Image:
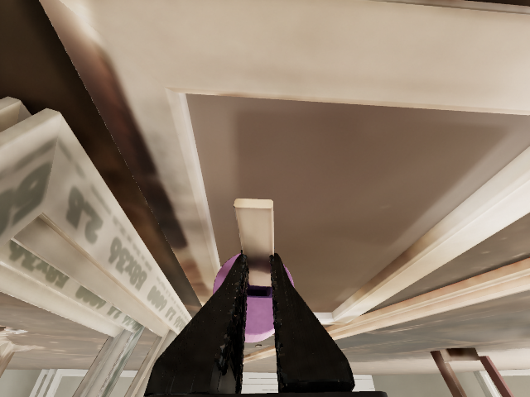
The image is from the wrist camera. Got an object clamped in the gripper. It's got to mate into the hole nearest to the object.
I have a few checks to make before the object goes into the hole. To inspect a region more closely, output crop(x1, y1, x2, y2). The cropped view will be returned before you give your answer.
crop(190, 220, 300, 330)
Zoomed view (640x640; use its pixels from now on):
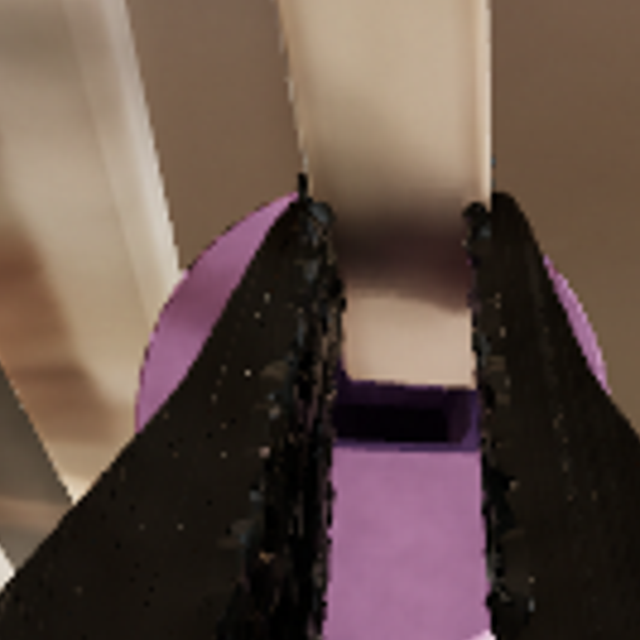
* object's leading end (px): (419, 361)
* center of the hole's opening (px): (377, 395)
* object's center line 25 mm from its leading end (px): (408, 257)
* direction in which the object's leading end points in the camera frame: [0.04, 0.71, 0.70]
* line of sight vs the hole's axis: 18°
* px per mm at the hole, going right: 7.8
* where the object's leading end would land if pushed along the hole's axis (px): (410, 392)
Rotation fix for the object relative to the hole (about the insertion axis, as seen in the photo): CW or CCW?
CCW
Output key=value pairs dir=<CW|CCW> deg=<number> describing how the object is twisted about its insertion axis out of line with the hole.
dir=CW deg=5
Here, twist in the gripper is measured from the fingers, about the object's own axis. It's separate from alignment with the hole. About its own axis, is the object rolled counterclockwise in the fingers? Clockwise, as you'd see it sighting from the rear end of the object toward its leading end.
no
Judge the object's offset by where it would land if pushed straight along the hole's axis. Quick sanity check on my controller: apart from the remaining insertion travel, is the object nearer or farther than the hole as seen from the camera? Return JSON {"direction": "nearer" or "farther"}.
{"direction": "farther"}
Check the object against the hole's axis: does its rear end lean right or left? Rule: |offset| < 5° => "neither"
left
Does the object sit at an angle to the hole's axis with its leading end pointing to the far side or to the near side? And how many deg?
4° to the near side
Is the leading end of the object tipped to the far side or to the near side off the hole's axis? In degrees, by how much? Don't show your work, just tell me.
4° to the near side
